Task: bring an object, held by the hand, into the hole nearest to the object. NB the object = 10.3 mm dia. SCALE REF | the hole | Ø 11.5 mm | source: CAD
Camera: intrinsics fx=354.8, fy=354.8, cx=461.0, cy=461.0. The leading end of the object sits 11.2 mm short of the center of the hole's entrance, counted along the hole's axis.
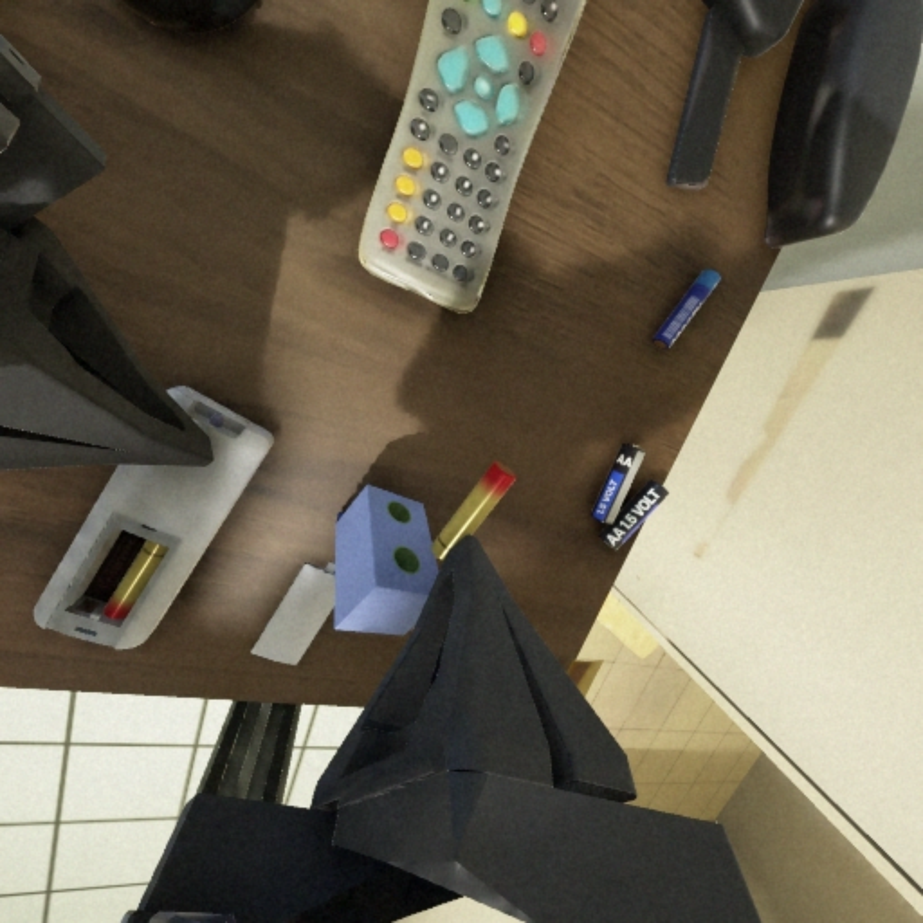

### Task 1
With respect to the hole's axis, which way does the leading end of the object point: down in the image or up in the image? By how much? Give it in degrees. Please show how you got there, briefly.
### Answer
Leading end at [440, 554]
30 mm back along its center line: [483, 498]
If it were straight, that would be at [488, 507]
The difference has a component of 10.3 px up in the image
At about 2.69 px/mm, that's 10.3 / 2.69 = 3.8 mm
Its tail end leans asin(3.8 / 30) = 7° that way, so its leading end points down in the image
Final answer: 7 degrees down

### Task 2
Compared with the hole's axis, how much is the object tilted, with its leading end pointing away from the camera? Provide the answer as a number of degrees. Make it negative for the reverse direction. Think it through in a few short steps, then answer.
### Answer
Leading end at [440, 554]
30 mm back along its center line: [483, 498]
If it were straight, that would be at [488, 507]
The difference has a component of 3.7 px farther from the camera
At about 1.14 px/mm, that's 3.7 / 1.14 = 3.2 mm
Its tail end leans asin(3.2 / 30) = 6° that way, so its leading end points closer to the camera
Final answer: -6

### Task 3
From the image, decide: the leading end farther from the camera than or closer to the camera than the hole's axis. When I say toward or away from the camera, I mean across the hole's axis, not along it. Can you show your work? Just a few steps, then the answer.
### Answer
Leading end at [440, 554], hole at [406, 559]
Gap along the axis ≈ 11.2 mm
Pushed straight in, it lands at [424, 570]
Its miss has a component of 5.8 px farther from the camera
Scale that way ≈ 1.62 px/mm
Offset = 5.8 / 1.62 = 3.6 mm
Final answer: Farther

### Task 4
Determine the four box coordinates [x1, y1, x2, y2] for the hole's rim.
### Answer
[394, 547, 418, 572]

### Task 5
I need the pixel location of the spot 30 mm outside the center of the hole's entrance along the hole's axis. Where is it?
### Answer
[451, 514]

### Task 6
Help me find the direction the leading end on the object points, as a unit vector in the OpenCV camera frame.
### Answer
[-0.56, 0.78, 0.27]
